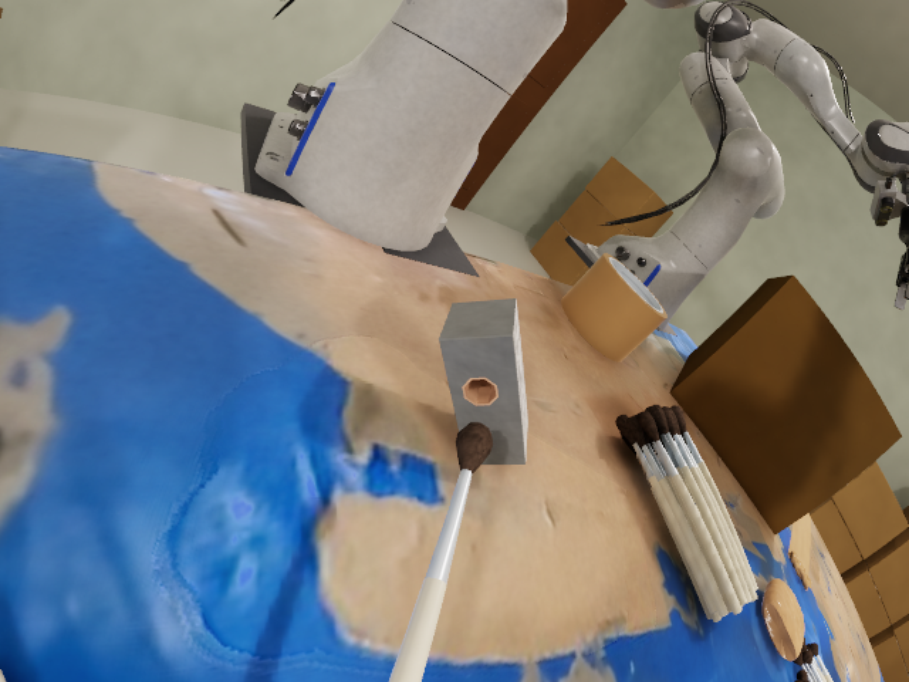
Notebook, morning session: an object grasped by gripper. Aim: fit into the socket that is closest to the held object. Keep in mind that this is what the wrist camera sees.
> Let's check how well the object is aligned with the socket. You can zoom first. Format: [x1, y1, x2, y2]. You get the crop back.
[410, 280, 670, 540]
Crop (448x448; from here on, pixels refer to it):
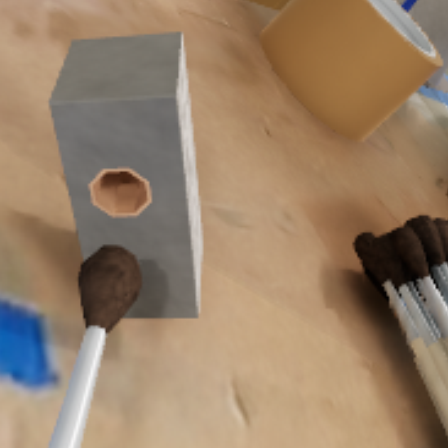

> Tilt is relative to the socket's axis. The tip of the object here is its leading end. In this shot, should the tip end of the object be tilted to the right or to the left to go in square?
It should be tilted to the left.

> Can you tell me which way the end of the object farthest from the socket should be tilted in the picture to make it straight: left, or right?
Right

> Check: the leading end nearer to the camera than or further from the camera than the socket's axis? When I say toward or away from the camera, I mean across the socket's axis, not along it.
Nearer

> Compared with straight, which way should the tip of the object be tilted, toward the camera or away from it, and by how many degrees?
Away from the camera, 4°

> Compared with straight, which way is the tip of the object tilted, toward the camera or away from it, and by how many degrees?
Toward the camera, 4°

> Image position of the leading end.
(116, 255)

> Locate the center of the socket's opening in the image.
(120, 193)

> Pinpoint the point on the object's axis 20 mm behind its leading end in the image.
(96, 332)

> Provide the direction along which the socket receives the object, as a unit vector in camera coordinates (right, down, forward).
[0.16, -0.52, 0.84]

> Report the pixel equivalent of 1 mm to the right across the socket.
4.2

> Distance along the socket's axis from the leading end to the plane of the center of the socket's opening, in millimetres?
30 mm

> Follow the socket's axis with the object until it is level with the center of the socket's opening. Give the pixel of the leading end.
(132, 167)

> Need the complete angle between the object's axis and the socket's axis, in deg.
5
